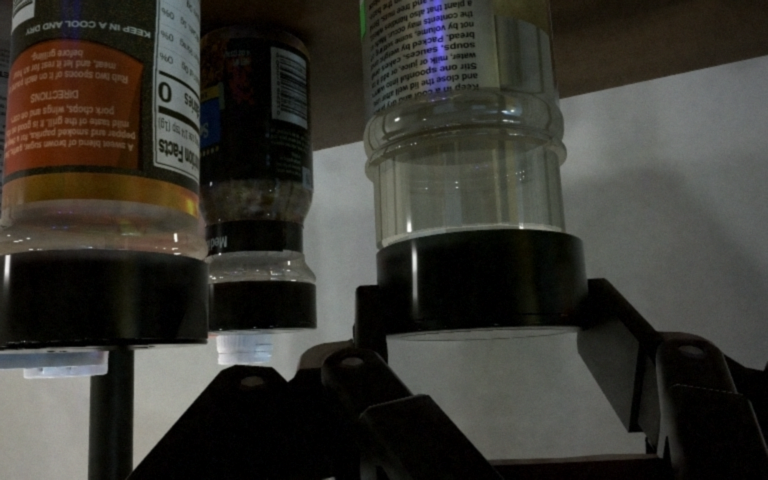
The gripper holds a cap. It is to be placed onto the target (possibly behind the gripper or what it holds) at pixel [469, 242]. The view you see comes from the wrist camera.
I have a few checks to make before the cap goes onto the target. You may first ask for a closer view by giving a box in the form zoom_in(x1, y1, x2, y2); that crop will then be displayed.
zoom_in(310, 120, 620, 430)
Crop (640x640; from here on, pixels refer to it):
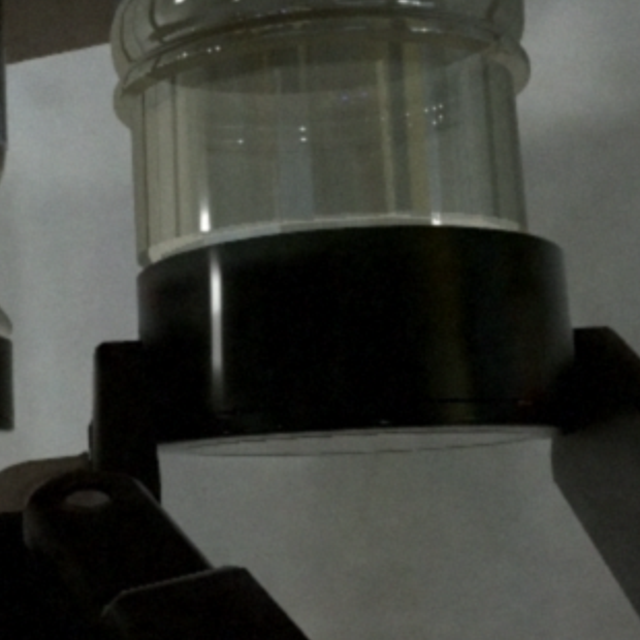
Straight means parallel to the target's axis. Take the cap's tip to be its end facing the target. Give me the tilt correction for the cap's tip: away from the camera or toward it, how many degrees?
Toward the camera, 2°
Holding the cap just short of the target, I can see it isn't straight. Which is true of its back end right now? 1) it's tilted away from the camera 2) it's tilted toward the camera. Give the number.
2
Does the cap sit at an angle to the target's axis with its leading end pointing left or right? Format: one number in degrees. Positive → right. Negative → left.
0
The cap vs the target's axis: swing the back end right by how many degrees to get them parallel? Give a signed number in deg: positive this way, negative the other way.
0
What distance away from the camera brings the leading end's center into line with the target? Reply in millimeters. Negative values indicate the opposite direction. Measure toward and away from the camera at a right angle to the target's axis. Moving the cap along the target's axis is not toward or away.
2.2
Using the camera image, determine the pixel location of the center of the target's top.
(329, 252)
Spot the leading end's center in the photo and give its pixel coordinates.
(345, 271)
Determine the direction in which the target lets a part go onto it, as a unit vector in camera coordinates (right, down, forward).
[-0.05, -0.98, 0.18]
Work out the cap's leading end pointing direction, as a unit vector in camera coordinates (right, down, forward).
[-0.03, -0.98, 0.21]
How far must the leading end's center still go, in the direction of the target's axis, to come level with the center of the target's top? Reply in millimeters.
3.0 mm
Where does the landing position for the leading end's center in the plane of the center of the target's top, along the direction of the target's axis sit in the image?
(344, 248)
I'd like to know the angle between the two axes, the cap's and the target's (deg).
2
